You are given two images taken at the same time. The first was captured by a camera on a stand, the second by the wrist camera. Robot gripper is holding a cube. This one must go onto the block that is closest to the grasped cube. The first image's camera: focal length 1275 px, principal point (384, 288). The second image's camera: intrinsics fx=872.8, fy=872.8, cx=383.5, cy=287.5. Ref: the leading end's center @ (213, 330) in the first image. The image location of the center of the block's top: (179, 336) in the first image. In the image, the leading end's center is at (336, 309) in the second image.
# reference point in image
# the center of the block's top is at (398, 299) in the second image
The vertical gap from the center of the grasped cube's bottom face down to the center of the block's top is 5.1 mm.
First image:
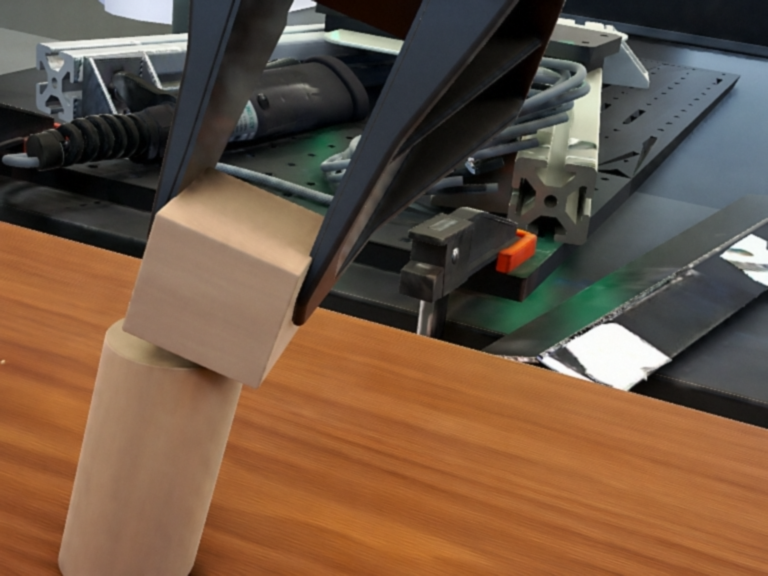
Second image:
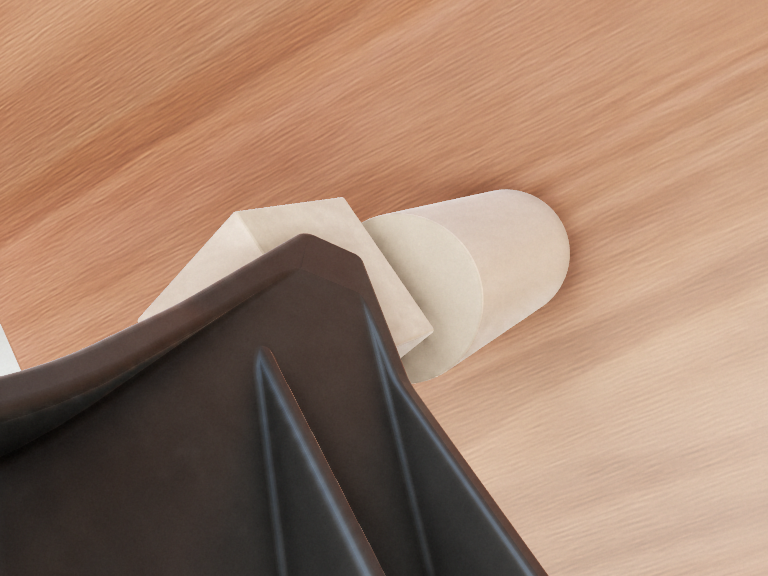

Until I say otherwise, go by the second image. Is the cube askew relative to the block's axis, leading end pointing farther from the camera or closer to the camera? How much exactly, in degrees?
16° closer

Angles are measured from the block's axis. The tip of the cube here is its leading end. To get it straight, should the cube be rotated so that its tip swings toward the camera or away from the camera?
Away from the camera

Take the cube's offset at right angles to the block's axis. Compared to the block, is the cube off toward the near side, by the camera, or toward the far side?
Toward the far side, 10.1 mm.

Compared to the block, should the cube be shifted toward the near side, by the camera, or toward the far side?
Toward the near side, 10.1 mm.
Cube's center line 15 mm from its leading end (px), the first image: (233, 271)
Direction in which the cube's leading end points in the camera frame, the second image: [0.53, -0.17, 0.83]
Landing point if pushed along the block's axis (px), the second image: (345, 306)
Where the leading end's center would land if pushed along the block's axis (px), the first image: (211, 352)

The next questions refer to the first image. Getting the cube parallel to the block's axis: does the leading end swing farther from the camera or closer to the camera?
Closer

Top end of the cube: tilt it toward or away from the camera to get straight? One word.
away
